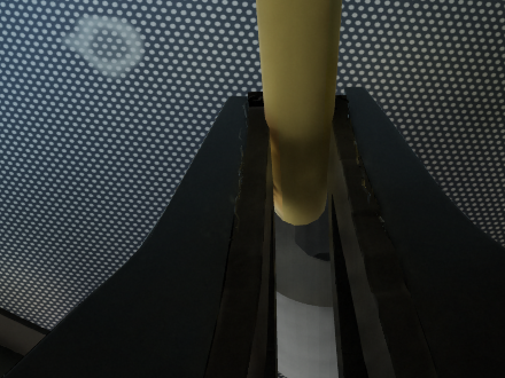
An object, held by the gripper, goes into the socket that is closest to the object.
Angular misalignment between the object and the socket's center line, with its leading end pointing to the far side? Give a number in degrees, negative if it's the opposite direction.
8
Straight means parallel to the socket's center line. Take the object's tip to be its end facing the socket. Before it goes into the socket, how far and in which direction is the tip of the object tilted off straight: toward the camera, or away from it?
8° away from the camera
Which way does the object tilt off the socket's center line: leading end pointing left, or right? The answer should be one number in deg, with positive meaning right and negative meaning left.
-1
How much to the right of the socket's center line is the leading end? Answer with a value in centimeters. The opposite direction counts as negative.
-0.48
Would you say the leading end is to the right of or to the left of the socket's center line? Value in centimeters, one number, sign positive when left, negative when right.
0.48
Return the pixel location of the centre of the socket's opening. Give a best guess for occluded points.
(331, 224)
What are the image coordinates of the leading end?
(299, 205)
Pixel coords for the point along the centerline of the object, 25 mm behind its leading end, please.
(299, 132)
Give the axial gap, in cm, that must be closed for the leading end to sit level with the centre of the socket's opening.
0.59 cm
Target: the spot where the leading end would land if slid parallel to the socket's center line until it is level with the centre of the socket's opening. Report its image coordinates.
(300, 223)
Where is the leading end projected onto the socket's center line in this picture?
(331, 206)
